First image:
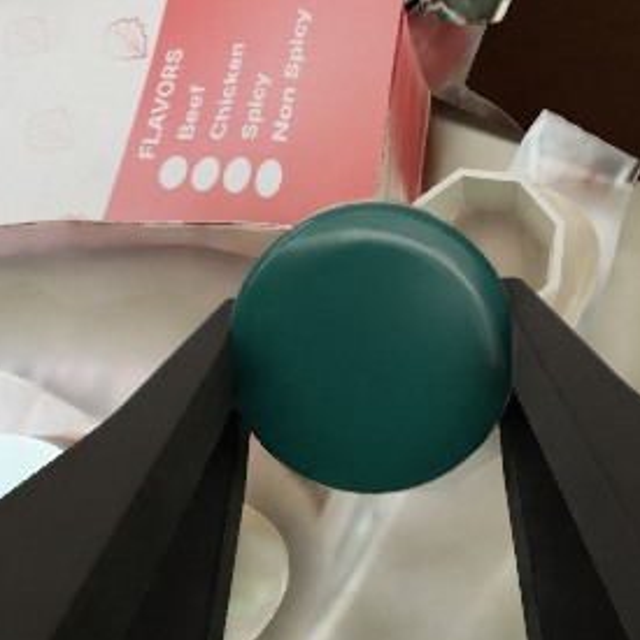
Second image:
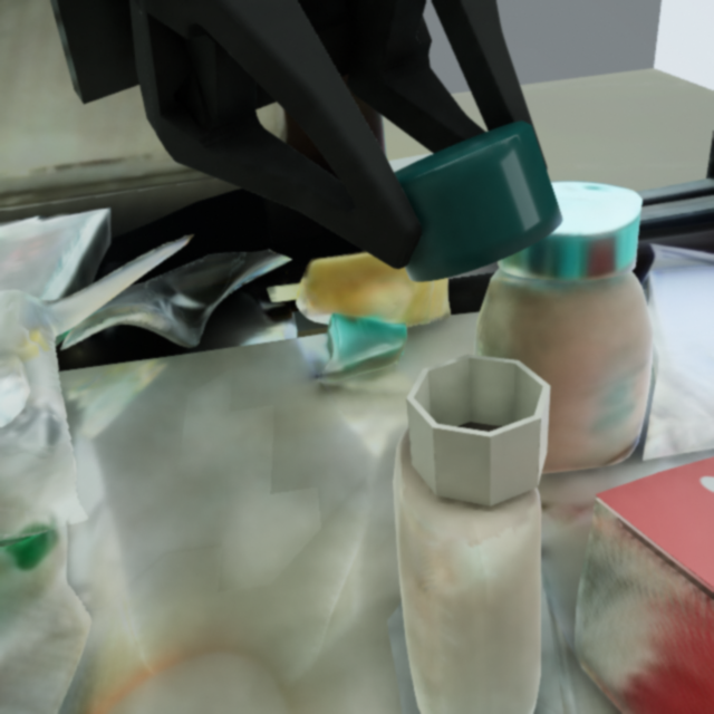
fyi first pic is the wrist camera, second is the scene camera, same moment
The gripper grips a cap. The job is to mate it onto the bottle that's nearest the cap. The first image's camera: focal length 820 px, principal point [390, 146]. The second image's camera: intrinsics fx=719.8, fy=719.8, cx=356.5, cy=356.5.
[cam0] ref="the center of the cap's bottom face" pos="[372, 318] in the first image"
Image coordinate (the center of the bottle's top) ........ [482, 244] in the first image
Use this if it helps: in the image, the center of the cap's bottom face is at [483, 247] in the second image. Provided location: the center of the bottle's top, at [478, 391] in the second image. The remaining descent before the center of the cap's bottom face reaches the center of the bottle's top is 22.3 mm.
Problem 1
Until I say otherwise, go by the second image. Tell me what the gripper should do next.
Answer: Swing the cap's top 20° right and 12° to the near side, pivoting on its lower end. Move the cap 1.3 mm left and 23.9 mm to the near side. Then guide it straight on.
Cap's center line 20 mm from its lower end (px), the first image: [372, 347]
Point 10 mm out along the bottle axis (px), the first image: [481, 227]
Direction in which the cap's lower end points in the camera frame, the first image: [-0.02, 0.03, 1.00]
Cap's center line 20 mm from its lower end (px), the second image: [451, 161]
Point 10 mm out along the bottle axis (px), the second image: [477, 351]
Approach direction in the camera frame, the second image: [0.09, 0.84, 0.53]
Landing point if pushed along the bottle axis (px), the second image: [483, 333]
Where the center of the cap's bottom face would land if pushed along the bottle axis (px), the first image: [390, 344]
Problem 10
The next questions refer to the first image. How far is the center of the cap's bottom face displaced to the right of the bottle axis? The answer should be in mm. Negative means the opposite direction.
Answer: -16.5
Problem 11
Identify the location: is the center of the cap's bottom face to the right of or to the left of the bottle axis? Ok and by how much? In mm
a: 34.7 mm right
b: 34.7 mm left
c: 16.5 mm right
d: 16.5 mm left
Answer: d
